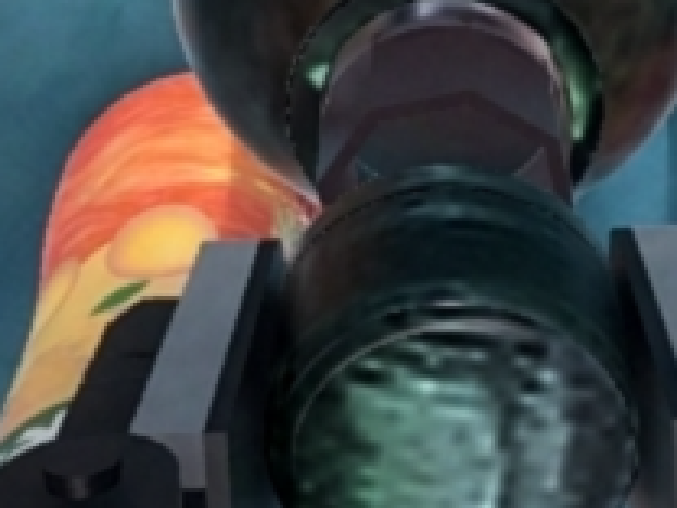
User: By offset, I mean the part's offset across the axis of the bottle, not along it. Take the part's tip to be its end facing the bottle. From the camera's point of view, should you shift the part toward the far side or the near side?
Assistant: The near side
